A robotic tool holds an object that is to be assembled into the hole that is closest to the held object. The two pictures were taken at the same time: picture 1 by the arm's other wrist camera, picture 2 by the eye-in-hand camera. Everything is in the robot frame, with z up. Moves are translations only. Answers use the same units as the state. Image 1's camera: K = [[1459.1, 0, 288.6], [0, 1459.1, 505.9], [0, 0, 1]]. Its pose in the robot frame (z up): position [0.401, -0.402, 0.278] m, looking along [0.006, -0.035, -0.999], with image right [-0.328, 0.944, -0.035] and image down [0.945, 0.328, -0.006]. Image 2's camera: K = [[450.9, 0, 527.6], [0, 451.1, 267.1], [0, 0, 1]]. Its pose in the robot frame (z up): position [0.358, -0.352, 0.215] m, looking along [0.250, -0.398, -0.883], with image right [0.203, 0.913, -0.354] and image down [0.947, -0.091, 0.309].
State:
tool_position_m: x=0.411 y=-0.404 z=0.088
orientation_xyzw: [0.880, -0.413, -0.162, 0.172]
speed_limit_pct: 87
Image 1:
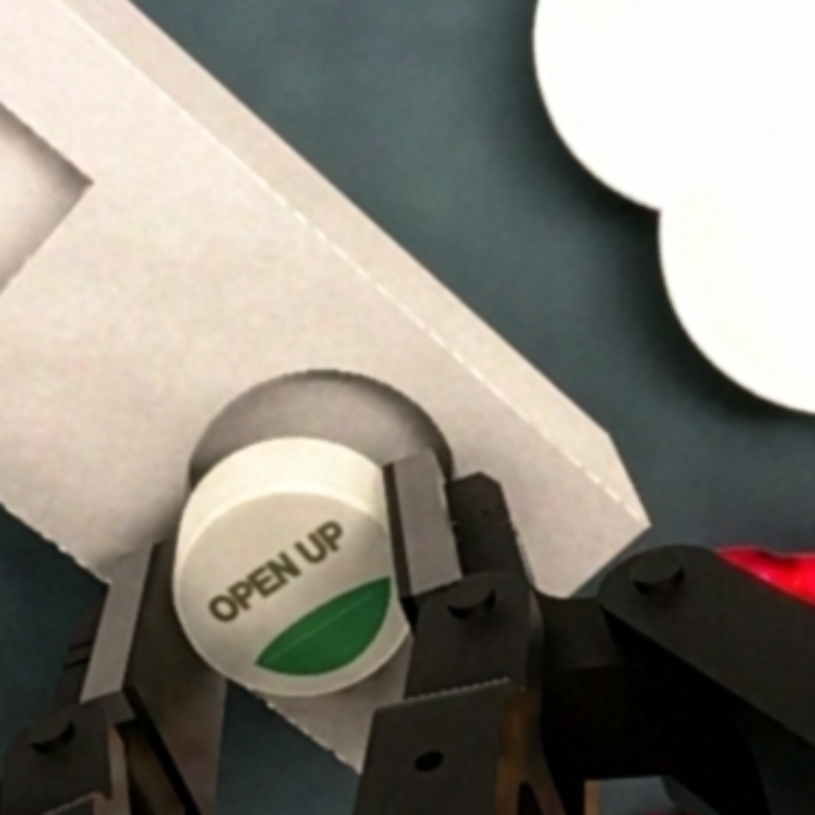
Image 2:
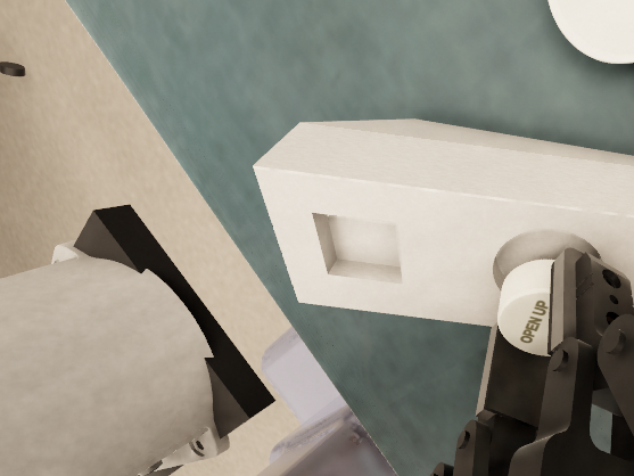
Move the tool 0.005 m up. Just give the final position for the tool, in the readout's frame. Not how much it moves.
x=0.411 y=-0.404 z=0.093
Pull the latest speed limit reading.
87%
